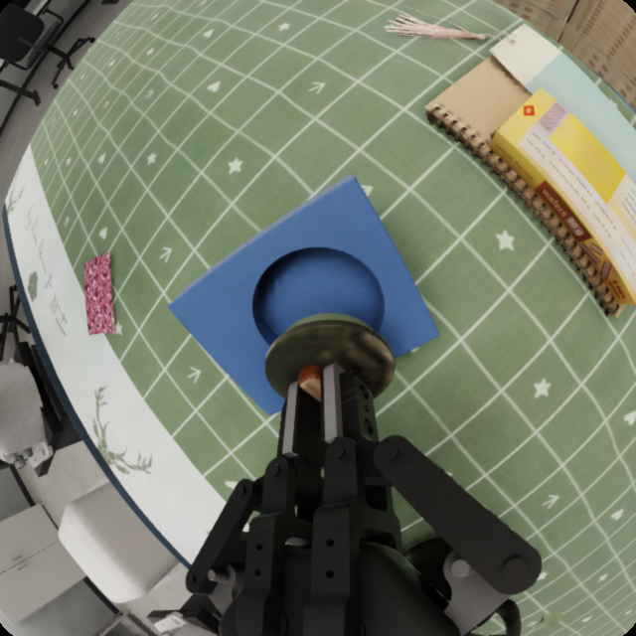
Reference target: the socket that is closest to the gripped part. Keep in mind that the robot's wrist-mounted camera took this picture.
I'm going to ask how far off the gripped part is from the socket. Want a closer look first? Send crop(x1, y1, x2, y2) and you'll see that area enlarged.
crop(180, 220, 450, 490)
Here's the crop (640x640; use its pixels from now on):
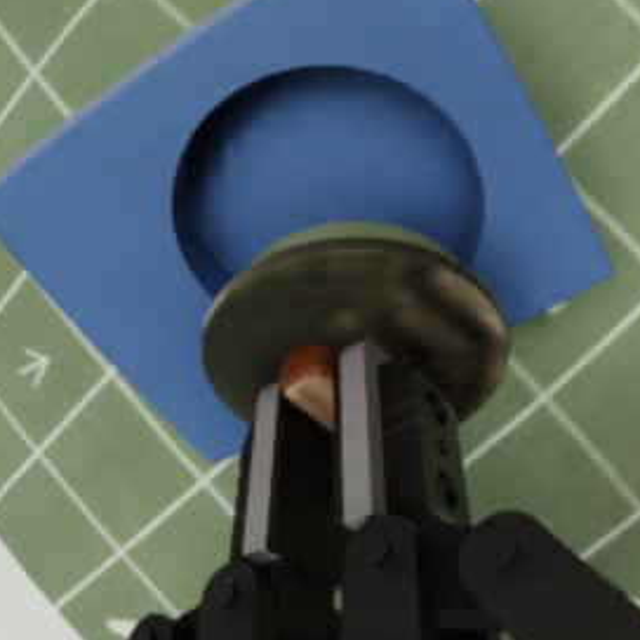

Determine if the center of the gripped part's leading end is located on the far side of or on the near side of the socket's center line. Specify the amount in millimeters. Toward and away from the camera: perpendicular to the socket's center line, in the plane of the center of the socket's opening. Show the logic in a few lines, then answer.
Leading end at (355, 315), socket at (327, 219)
Gap along the axis ≈ 7.3 mm
Pushed straight in, it lands at (354, 295)
Its miss has a component of 76.4 px to the far side
Scale that way ≈ 4.18 px/mm
Offset = 76.4 / 4.18 = 18.3 mm
=> Far side, 18.3 mm

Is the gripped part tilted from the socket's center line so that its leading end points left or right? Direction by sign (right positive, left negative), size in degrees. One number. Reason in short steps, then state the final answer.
Leading end at (355, 315)
10 mm back along its center line: (355, 352)
If it were straight, that would be at (355, 345)
The difference has a component of 0.0 px right
At about 5.19 px/mm, that's 0.0 / 5.19 = 0.0 mm
Its tail end leans asin(0.0 / 10) = 0° that way
=> 0

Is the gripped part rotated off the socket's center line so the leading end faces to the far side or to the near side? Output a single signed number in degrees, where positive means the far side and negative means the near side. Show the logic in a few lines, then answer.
If it were straight, the gripped part would be seen about 35° from end-on
It's seen about 45° from end-on
Its tail end leans 45 - 35 = 10° to the far side, so its leading end points to the near side
=> -10

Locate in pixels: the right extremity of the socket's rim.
(484, 220)

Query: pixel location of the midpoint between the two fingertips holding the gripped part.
(344, 416)

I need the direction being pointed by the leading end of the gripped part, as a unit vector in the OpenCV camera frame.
[0.02, -0.63, 0.78]

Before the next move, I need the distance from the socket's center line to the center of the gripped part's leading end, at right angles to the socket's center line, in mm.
19.1 mm
